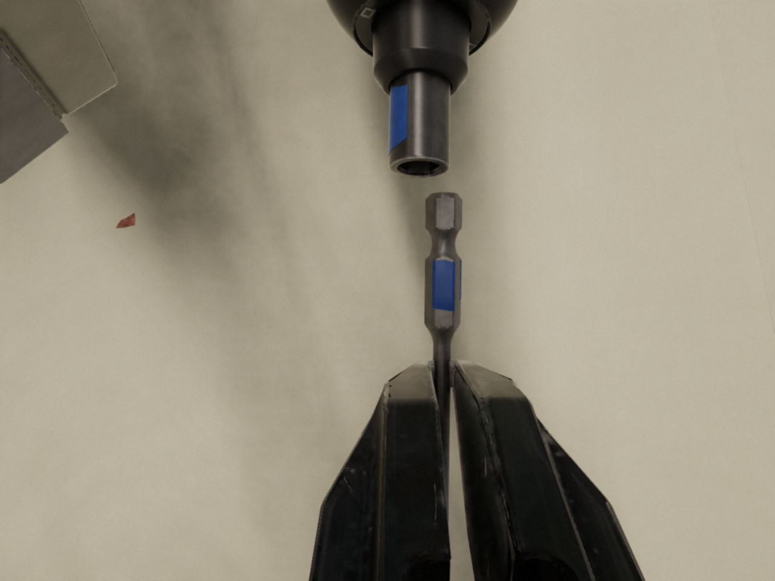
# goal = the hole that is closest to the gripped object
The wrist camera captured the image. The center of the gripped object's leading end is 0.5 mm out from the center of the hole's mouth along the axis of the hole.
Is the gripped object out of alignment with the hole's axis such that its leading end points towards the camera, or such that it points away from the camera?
towards

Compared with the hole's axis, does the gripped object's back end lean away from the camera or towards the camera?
away

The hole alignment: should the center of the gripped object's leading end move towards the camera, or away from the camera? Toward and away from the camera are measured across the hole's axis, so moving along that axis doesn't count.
towards

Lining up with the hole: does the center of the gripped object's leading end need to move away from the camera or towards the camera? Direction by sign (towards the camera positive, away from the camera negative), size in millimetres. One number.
13.3
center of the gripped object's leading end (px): (443, 193)
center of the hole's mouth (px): (419, 168)
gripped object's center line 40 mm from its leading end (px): (441, 395)
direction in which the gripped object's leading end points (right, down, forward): [0.00, -1.00, -0.08]
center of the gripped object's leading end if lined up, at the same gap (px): (419, 171)
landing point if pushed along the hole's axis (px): (443, 191)
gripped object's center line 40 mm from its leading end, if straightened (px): (441, 403)
